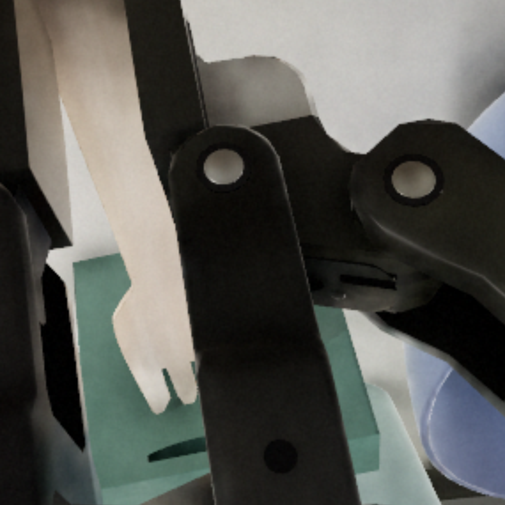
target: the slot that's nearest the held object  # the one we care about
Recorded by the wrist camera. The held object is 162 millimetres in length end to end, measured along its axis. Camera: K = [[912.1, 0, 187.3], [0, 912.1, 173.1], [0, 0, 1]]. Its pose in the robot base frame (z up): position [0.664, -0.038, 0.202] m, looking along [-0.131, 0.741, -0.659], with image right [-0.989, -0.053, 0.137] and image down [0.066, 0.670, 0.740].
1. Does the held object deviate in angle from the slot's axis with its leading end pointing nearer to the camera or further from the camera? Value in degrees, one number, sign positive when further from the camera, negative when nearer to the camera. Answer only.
0

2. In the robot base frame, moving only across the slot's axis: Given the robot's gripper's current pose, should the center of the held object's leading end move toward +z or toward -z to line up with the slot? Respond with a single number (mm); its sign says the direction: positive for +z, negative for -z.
10

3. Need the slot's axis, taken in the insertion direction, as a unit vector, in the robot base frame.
[-0.20, 0.98, 0.00]

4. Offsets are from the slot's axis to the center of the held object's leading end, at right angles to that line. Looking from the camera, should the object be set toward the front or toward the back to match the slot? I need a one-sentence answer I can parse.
It should be set toward the front.

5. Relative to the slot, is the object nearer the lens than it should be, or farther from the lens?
Farther

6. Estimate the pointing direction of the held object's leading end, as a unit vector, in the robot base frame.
[-0.20, 0.98, 0.00]

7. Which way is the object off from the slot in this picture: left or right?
right

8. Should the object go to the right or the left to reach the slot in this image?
The left
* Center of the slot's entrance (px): [203, 444]
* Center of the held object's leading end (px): [203, 400]
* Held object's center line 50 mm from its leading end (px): [171, 290]
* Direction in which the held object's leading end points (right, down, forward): [0.15, 0.64, 0.75]
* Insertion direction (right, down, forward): [0.15, 0.64, 0.75]
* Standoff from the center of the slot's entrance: 2 mm
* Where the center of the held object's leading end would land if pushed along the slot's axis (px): [204, 404]
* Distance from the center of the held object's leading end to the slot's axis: 10 mm
